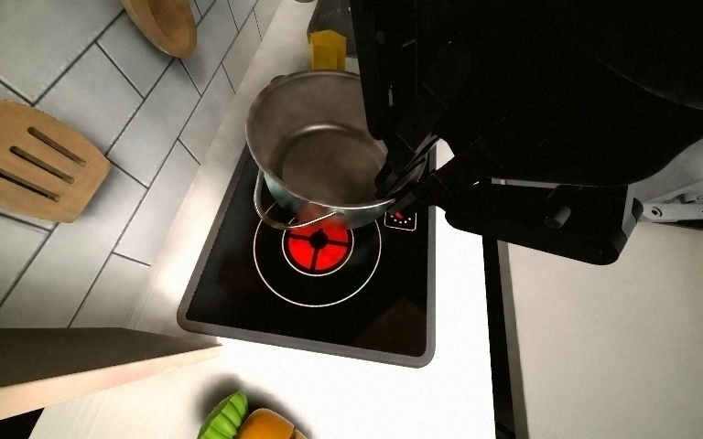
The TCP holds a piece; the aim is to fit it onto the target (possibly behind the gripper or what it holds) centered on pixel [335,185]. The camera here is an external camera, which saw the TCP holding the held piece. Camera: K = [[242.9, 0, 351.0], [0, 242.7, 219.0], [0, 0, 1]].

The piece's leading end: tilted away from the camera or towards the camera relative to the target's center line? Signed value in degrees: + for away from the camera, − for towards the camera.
-2
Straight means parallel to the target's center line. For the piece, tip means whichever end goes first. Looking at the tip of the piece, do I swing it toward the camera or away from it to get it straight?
Away
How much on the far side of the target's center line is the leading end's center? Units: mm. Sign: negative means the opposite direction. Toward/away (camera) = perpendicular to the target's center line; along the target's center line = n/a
-2
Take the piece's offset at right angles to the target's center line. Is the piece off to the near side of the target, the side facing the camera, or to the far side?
near
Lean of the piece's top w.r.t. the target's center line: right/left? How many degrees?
7° right
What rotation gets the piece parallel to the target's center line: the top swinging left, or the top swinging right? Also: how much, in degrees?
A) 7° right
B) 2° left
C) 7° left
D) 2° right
C
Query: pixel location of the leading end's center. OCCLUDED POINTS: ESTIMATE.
(333, 174)
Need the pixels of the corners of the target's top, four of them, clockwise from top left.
(278, 77), (430, 100), (426, 358), (182, 320)
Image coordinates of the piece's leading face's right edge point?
(388, 178)
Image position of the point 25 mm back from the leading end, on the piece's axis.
(337, 155)
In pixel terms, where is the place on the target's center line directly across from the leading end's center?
(334, 172)
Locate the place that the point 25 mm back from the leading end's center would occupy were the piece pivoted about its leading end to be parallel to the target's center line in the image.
(333, 156)
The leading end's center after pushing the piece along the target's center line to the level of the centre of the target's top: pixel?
(333, 187)
